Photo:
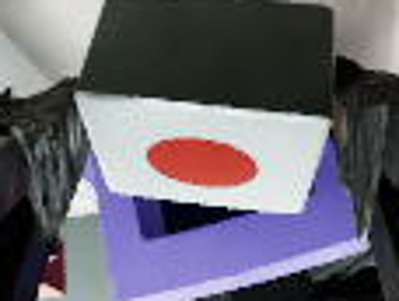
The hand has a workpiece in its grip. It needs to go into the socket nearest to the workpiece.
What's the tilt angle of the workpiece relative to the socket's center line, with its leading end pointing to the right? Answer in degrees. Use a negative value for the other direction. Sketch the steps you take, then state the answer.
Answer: Leading end at [211, 158]
30 mm back along its center line: [206, 71]
If it were straight, that would be at [168, 112]
The difference has a component of 36.1 px to the right
At about 6.33 px/mm, that's 36.1 / 6.33 = 5.7 mm
Its back end leans asin(5.7 / 30) = 11° that way, so its leading end points to the left
Answer: -11
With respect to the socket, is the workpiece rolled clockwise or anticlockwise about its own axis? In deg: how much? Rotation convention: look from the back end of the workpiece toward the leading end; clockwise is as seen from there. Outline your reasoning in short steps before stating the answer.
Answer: Across its leading end, its midline runs from [119, 147] to [305, 168]
Matched to the socket, that would run from [118, 177] to [301, 138]
So it's rolled about 20° clockwise
Answer: Clockwise, 20 degrees
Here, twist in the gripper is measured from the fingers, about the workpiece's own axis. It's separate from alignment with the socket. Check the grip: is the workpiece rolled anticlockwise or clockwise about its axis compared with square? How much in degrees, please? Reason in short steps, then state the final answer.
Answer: Across its leading end, its midline runs from [119, 147] to [305, 168]
Square in the fingers, that would run from [117, 159] to [305, 155]
So it's rolled about 8° clockwise
Answer: Clockwise, 8 degrees
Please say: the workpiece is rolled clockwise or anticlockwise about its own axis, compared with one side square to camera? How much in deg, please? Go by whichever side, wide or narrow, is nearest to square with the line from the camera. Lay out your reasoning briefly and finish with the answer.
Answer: Across its leading end, its midline runs from [119, 147] to [305, 168]
Square to the camera, that would run from [117, 163] to [305, 151]
So it's rolled about 11° clockwise
Answer: Clockwise, 11 degrees
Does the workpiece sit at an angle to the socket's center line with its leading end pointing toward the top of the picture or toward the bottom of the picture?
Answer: Down
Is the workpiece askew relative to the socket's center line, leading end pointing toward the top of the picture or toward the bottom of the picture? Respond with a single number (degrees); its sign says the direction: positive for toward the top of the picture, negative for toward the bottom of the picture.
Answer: -13
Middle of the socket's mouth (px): [215, 172]
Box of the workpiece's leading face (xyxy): [108, 105, 308, 216]
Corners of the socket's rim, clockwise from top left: [123, 150], [286, 100], [315, 193], [142, 243]
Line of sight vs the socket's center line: 17 degrees
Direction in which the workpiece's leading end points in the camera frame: [0.07, 0.65, 0.76]
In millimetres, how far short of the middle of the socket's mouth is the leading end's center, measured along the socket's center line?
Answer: Unclear from this far: about 2 to 16 mm. A closer look would help.
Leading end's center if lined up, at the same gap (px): [201, 159]
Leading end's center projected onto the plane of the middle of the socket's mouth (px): [223, 172]
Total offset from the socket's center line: 1.9 mm
